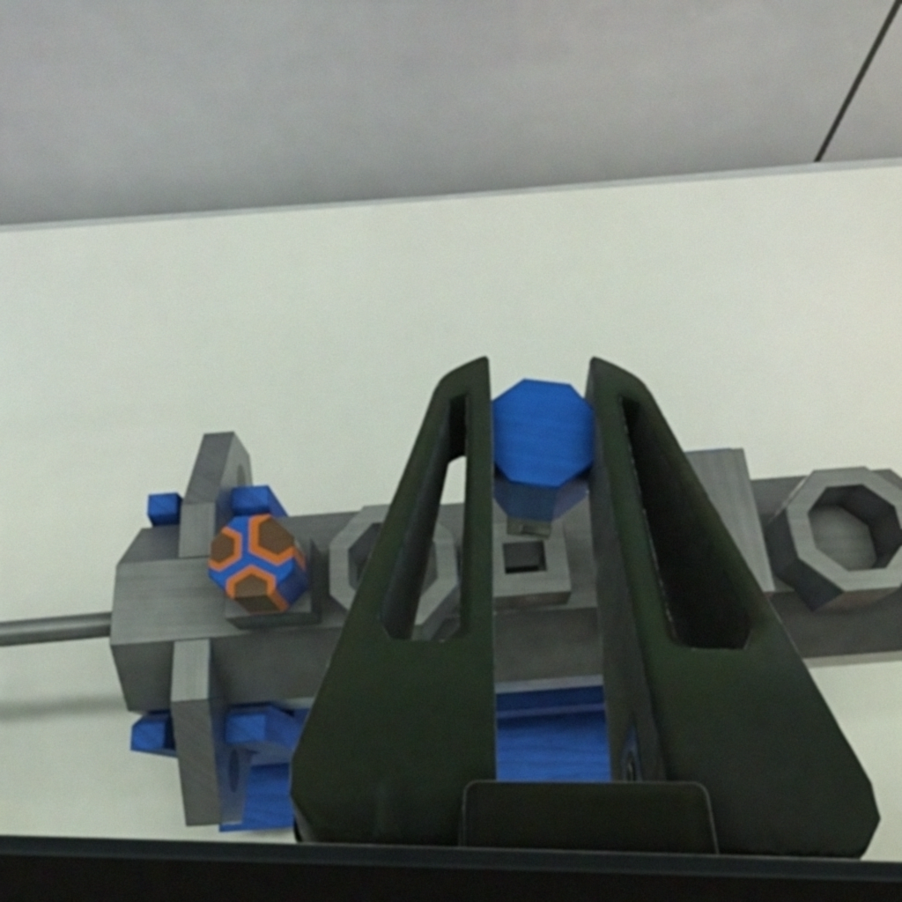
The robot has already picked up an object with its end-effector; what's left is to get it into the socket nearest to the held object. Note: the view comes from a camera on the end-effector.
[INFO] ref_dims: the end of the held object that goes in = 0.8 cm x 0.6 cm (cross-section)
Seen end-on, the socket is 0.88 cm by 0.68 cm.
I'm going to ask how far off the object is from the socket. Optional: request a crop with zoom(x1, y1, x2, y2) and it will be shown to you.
zoom(440, 410, 620, 590)
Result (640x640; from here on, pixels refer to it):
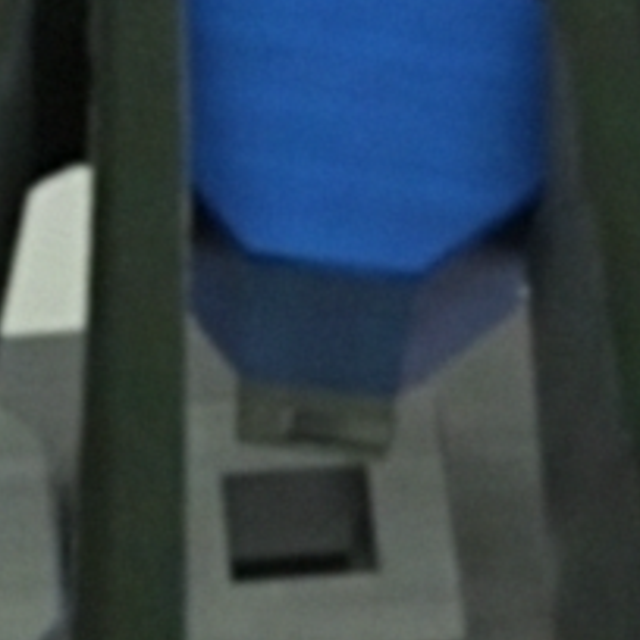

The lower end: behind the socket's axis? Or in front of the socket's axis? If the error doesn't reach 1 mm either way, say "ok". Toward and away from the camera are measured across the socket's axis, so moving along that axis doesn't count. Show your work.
Lower end at (318, 399), socket at (299, 522)
Gap along the axis ≈ 20.8 mm
Pushed straight in, it lands at (300, 510)
Its miss has a component of 12.1 px away from the viewer
Scale that way ≈ 16.63 px/mm
Offset = 12.1 / 16.63 = 0.7 mm
=> ok

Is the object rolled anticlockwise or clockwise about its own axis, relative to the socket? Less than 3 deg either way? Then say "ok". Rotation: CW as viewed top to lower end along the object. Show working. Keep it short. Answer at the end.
Across its lower end, its midline runs from (241, 389) to (396, 409)
Matched to the socket, that would run from (241, 406) to (396, 393)
So it's rolled about 13° clockwise
=> clockwise

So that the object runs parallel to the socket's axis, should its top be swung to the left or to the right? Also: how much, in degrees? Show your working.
Lower end at (318, 399)
30 mm back along its center line: (343, 189)
If it were straight, that would be at (353, 181)
The difference has a component of 8.6 px to the left
At about 23.67 px/mm, that's 8.6 / 23.67 = 0.4 mm
Its top leans asin(0.4 / 30) = 1° that way, so its lower end points to the right
=> right, 1 deg

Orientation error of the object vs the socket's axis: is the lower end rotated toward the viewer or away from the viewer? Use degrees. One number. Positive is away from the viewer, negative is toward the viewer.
1
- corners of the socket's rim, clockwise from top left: (217, 472), (368, 460), (381, 573), (229, 585)
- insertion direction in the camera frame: [0.04, 0.39, 0.92]
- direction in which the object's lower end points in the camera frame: [0.05, 0.38, 0.93]
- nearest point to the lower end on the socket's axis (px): (316, 412)
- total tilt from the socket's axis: 1 deg
